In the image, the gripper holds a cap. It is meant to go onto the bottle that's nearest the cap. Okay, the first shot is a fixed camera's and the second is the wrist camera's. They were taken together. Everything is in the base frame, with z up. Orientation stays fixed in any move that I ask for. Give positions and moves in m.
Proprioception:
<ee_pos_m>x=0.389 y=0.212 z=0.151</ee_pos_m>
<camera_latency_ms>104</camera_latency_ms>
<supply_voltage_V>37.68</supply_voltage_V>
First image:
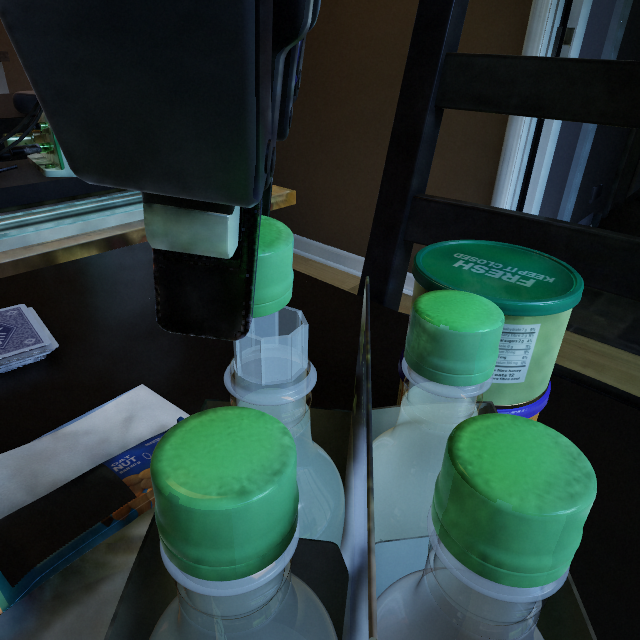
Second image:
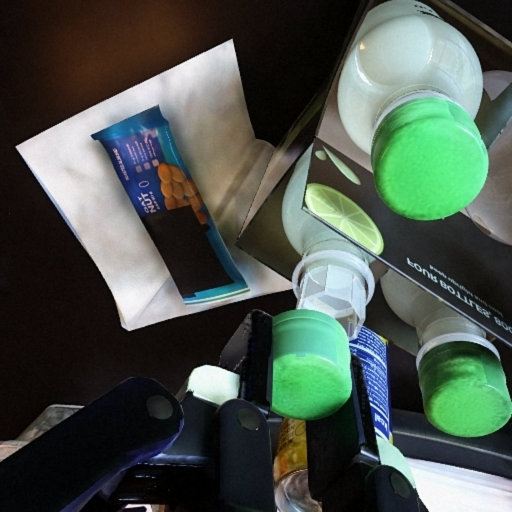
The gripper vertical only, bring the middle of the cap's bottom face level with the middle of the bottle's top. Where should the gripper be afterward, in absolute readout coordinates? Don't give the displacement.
x=0.389 y=0.212 z=0.144
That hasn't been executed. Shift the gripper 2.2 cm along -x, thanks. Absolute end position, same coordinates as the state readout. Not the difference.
x=0.367 y=0.212 z=0.151
